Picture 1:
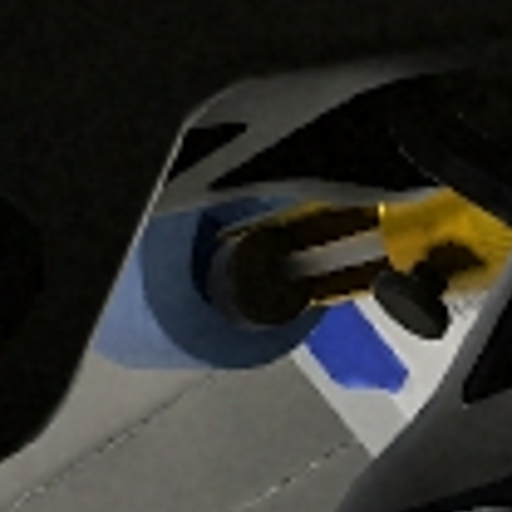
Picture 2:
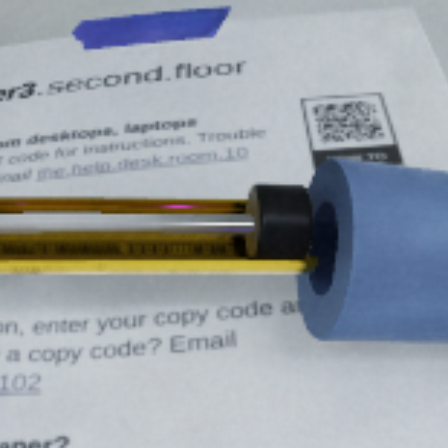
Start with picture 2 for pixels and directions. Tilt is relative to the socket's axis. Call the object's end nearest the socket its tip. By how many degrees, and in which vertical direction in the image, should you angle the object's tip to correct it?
3.1° down
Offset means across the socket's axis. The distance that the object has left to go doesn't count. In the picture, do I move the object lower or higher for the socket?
Move it lower in the picture.
